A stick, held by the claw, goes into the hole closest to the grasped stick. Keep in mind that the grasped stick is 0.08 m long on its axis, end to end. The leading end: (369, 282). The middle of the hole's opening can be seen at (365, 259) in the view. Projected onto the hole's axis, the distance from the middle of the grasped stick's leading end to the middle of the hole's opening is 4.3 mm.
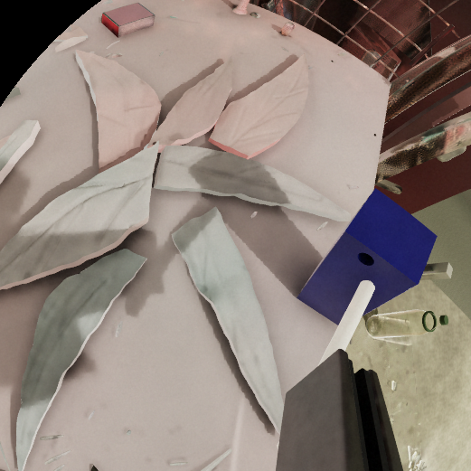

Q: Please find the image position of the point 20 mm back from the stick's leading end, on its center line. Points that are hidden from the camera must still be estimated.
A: (350, 320)
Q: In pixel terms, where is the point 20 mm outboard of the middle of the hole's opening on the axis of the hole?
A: (345, 295)
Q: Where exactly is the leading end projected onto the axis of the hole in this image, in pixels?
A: (361, 266)
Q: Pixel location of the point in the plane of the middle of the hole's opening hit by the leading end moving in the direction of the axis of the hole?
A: (372, 276)
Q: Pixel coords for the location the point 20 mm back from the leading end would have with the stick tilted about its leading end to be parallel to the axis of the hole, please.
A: (349, 319)
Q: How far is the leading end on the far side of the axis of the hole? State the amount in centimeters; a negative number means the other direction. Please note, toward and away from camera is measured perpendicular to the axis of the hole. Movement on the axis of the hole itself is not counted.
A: 0.9
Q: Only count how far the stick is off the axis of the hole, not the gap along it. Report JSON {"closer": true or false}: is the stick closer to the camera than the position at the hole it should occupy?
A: {"closer": false}
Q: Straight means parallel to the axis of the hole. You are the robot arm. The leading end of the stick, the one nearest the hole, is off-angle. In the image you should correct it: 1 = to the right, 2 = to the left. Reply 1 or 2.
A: 1
